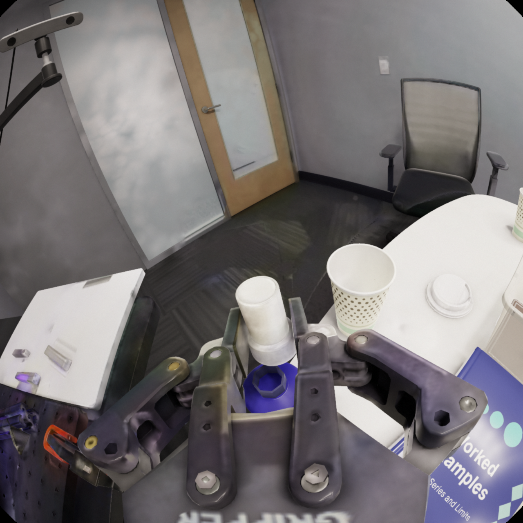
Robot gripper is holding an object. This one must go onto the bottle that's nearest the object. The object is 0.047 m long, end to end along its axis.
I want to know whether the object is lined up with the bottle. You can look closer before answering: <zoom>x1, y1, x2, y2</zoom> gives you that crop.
<zoom>190, 270, 380, 460</zoom>
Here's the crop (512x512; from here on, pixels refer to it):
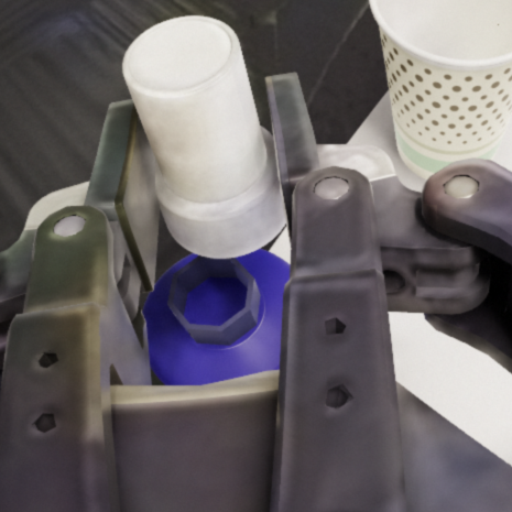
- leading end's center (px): (228, 205)
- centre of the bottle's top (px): (210, 291)
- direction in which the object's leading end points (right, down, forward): [0.22, 0.81, 0.55]
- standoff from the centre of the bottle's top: 31 mm
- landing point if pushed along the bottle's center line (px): (249, 263)
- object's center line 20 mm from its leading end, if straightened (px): (210, 155)
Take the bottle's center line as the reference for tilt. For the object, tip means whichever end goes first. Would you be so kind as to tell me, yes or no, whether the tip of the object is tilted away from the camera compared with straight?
No
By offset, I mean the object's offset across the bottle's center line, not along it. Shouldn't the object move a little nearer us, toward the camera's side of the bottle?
Yes
